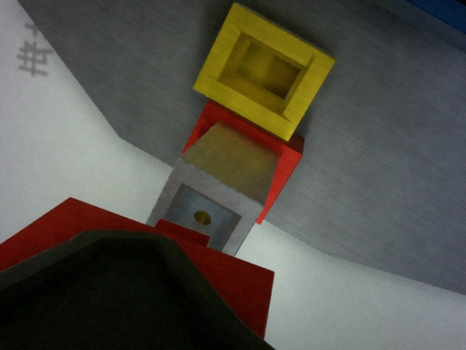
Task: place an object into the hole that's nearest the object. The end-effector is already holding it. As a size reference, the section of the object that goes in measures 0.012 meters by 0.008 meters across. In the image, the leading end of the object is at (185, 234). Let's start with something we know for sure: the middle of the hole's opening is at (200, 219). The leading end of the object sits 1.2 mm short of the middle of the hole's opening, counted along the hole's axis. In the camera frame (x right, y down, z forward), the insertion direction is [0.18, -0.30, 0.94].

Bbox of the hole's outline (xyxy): [163, 185, 238, 252]
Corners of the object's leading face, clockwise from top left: (163, 215), (213, 233), (206, 253), (158, 235)
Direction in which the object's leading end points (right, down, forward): [0.17, -0.30, 0.94]
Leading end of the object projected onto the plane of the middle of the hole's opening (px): (186, 232)
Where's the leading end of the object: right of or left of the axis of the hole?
Left
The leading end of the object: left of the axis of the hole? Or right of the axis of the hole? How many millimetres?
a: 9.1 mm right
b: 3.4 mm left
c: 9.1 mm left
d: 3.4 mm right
b
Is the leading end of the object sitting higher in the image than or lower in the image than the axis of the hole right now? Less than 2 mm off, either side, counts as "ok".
Lower
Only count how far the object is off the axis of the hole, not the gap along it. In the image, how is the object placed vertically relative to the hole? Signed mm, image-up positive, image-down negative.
-3.4 mm
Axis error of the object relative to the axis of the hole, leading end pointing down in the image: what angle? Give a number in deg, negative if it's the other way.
0
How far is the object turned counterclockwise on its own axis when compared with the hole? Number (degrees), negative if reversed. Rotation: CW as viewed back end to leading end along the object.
11
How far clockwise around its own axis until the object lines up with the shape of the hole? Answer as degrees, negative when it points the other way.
11
